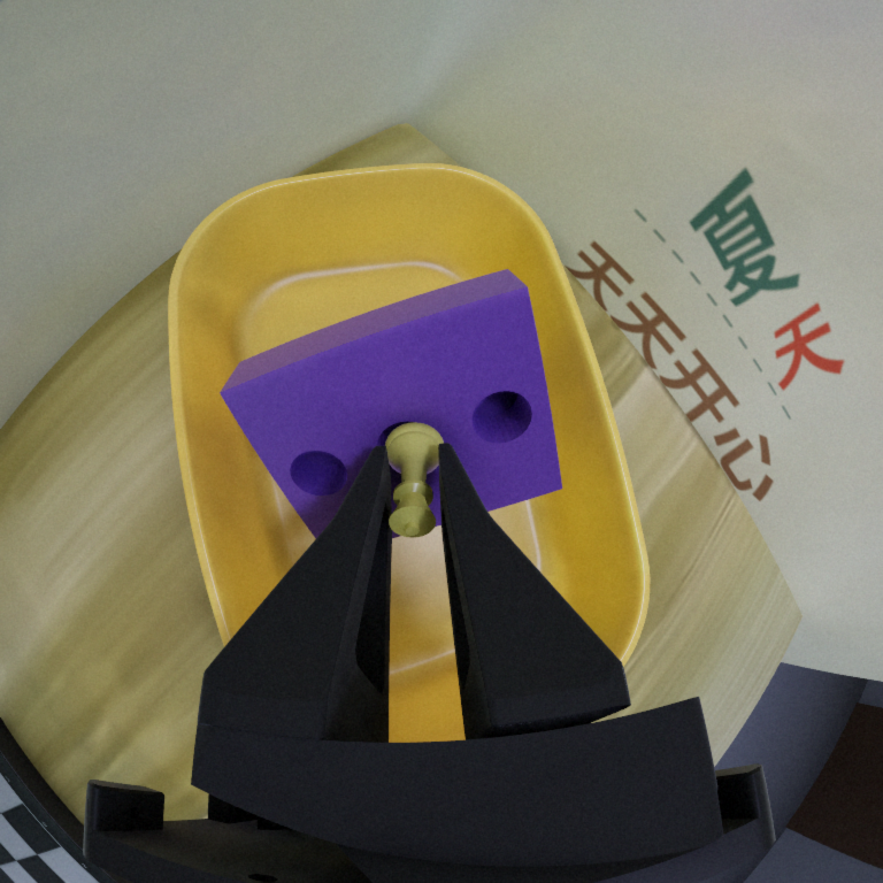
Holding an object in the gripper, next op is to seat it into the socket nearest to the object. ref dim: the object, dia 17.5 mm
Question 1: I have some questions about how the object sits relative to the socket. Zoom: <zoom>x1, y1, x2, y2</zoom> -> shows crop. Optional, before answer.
<zoom>340, 330, 540, 530</zoom>
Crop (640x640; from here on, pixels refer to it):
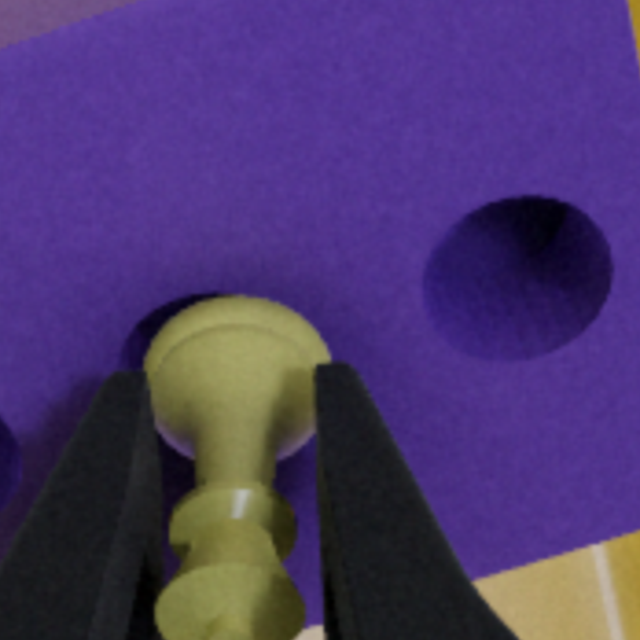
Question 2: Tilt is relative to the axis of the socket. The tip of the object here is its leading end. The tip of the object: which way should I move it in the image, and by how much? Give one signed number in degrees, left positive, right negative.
3°
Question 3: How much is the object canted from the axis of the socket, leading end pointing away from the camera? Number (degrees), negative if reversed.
0
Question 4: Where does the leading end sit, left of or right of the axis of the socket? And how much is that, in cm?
Right, 0.22 cm
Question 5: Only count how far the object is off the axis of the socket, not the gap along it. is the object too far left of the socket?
no
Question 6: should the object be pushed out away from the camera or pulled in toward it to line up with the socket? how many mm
pushed out away from the camera, 1.6 mm
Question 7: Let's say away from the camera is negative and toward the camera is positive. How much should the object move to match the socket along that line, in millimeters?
-1.6 mm
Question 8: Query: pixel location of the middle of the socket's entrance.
(214, 374)
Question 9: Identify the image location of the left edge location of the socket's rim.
(116, 383)
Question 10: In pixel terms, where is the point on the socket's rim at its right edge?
(312, 365)
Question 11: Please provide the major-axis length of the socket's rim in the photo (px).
194 px
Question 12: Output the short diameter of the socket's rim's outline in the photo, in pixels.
156 px
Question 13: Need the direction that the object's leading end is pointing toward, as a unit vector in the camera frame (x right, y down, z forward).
[-0.05, -0.59, 0.81]
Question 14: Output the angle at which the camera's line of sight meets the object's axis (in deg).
37 deg
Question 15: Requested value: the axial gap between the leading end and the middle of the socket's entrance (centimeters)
0.19 cm
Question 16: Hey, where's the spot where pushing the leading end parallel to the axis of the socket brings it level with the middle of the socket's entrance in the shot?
(236, 358)
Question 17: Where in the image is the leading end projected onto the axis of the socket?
(215, 386)
